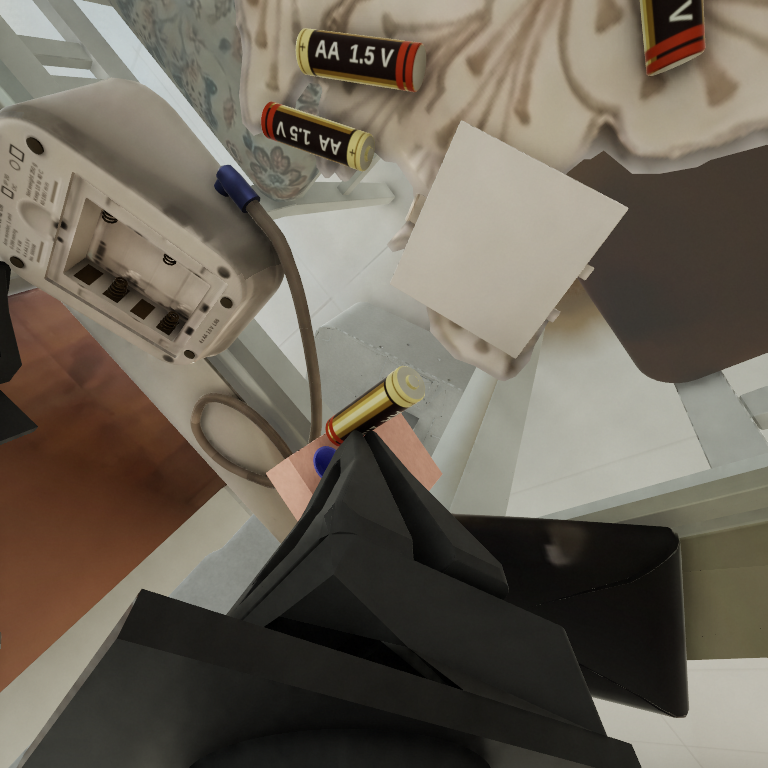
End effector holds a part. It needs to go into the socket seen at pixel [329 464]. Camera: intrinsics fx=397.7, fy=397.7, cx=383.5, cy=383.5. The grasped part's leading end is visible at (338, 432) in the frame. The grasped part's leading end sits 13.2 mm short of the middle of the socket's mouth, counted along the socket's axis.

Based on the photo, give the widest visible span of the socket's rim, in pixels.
34 px
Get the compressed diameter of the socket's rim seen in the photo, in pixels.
26 px
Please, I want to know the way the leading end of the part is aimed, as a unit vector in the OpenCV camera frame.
[-0.60, 0.44, 0.66]
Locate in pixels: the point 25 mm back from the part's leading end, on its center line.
(372, 409)
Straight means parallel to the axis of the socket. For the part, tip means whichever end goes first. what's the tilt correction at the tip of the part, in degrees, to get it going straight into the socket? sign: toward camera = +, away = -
+5°
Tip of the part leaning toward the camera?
No
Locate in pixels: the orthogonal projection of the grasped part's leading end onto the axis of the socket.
(347, 453)
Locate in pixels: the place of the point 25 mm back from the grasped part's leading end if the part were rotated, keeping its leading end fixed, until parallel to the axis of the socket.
(375, 407)
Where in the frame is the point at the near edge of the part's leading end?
(327, 439)
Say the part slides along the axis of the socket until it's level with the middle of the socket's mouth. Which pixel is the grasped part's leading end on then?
(321, 443)
